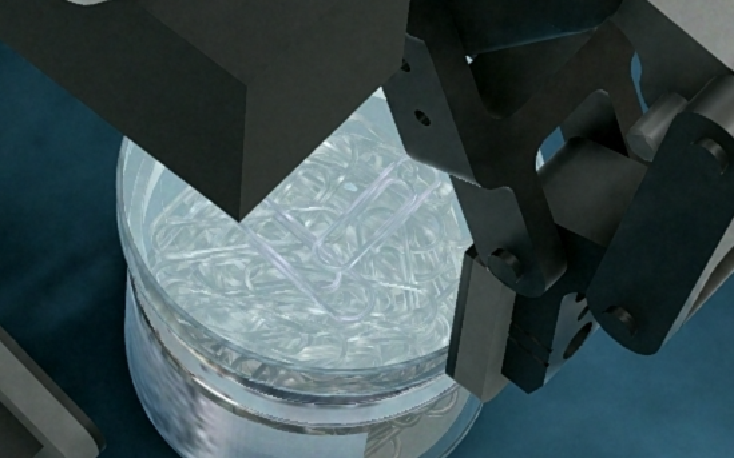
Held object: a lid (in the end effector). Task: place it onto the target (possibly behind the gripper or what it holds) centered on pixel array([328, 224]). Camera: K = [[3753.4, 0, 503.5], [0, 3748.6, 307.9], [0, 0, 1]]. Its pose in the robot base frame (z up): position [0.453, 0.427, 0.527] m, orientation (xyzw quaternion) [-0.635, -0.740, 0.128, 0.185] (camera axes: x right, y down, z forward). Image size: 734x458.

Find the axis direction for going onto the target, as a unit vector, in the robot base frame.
[0.00, 0.00, -1.00]

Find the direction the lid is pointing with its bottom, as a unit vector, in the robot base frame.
[0.11, 0.01, -0.99]

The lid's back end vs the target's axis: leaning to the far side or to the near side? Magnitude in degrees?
far side, 6 degrees

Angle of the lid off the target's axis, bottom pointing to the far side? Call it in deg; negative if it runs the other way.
-6

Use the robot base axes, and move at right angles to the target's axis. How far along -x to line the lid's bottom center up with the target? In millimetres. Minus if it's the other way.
0
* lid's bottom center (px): (330, 212)
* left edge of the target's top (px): (130, 193)
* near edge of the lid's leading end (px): (302, 394)
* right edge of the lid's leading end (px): (540, 244)
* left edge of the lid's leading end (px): (119, 180)
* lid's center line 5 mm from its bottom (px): (333, 194)
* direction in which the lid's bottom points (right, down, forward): [-0.12, 0.52, 0.85]
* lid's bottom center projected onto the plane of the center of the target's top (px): (328, 224)
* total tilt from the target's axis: 6 degrees
